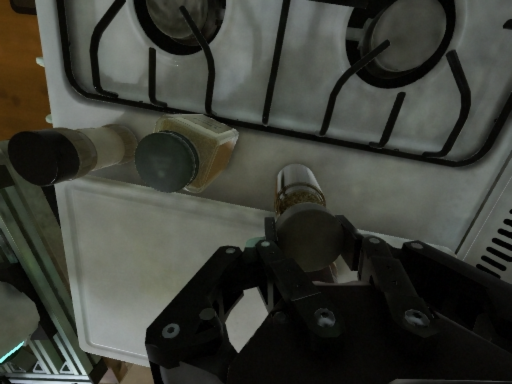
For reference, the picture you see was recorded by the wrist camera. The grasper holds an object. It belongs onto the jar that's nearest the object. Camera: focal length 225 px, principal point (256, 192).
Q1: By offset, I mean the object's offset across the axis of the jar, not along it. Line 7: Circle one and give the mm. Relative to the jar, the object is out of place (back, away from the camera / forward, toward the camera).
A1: Back, away from the camera, 4.2 mm
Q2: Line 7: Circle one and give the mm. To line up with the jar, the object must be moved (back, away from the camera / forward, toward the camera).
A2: Forward, toward the camera, 4.2 mm
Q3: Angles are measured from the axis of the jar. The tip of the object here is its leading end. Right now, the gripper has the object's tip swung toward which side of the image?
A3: Left
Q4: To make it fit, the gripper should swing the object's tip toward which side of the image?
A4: Right
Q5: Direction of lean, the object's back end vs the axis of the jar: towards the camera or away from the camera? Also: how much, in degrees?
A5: Towards, 2°
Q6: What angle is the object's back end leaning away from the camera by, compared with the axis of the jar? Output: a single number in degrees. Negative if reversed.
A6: -2
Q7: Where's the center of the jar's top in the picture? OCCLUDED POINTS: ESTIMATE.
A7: (300, 212)
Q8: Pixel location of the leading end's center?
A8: (305, 232)
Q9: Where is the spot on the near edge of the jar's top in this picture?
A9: (296, 189)
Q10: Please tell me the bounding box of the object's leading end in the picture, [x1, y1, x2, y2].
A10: [273, 201, 338, 261]
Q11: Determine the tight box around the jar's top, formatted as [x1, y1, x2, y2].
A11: [275, 189, 326, 234]
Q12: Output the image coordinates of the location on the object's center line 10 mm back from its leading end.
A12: (308, 239)
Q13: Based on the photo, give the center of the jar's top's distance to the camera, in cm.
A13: 18.3 cm
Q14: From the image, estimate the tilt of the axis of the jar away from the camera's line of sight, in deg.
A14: 25°
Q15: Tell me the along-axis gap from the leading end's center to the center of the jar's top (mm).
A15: 24.8 mm
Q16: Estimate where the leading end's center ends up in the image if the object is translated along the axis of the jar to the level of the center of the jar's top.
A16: (302, 217)
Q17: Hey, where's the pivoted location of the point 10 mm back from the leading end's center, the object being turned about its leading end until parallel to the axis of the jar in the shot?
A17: (307, 240)
